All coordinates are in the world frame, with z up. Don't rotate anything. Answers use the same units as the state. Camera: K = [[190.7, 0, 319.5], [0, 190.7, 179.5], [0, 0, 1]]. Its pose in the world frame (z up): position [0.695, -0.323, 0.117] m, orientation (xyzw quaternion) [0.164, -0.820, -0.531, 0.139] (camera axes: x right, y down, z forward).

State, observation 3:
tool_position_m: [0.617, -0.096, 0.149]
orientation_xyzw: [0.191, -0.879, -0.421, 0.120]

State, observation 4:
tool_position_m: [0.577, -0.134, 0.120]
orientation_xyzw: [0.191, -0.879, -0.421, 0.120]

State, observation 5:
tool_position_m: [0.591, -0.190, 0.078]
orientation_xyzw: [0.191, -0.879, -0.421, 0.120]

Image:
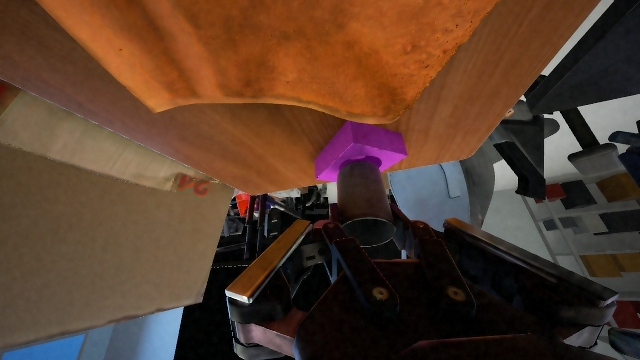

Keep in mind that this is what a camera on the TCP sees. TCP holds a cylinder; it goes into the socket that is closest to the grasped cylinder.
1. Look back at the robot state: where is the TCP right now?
[0.591, -0.190, 0.078]
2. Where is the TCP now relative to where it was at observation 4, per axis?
[0.014, -0.056, -0.042]
